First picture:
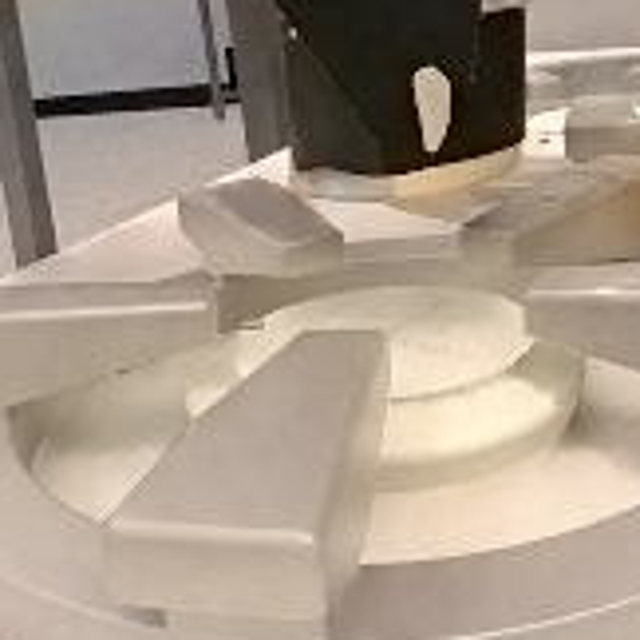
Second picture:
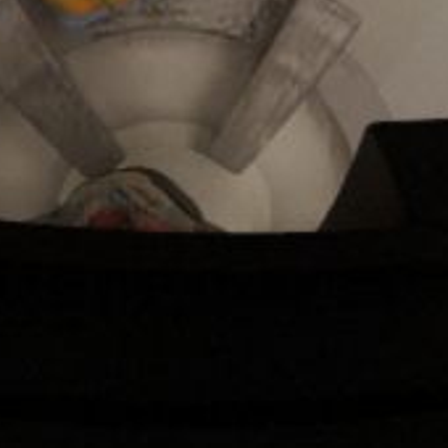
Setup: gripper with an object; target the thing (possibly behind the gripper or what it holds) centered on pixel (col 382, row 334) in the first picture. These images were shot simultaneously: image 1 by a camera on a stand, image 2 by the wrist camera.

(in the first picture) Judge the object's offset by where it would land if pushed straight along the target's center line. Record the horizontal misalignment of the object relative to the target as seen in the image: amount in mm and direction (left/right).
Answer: 5.1 mm right
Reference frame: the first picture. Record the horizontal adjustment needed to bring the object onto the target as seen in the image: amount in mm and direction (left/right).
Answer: 5.1 mm left
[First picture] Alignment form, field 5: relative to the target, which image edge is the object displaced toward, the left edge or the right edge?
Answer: Right edge
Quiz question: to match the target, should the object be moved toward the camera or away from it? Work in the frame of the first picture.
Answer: Toward it
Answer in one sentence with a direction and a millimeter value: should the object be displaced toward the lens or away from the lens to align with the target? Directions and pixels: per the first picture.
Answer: It should be displaced 8.6 mm toward the lens.
